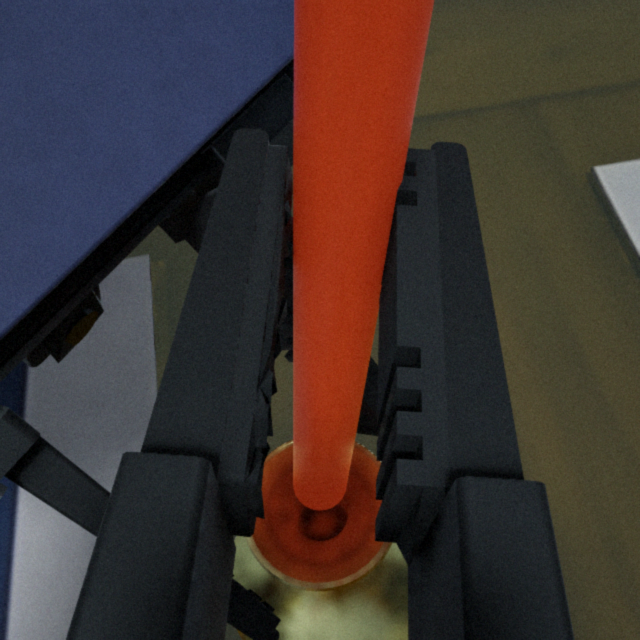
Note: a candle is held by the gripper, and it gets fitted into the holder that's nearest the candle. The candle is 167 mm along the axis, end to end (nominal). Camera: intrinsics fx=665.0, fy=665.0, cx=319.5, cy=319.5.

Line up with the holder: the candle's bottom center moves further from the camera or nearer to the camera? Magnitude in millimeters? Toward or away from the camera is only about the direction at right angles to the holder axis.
Nearer, 3.0 mm
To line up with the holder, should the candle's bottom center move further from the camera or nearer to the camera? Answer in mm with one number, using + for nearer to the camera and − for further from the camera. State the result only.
3.0
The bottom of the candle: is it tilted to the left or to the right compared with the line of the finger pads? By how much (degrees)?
0°
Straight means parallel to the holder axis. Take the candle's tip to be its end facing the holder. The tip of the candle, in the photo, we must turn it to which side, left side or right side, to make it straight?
right
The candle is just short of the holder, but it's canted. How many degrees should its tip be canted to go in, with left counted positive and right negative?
-6°
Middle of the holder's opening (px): [319, 506]
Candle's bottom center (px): [319, 485]
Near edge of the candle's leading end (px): [325, 511]
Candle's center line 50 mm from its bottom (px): [329, 375]
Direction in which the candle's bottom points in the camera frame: [-0.03, 0.55, 0.83]
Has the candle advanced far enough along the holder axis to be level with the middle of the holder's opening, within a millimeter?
No
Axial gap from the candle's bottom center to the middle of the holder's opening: 4.8 mm
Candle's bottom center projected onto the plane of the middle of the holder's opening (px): [321, 492]
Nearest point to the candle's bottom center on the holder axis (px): [318, 500]
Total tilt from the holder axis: 6°
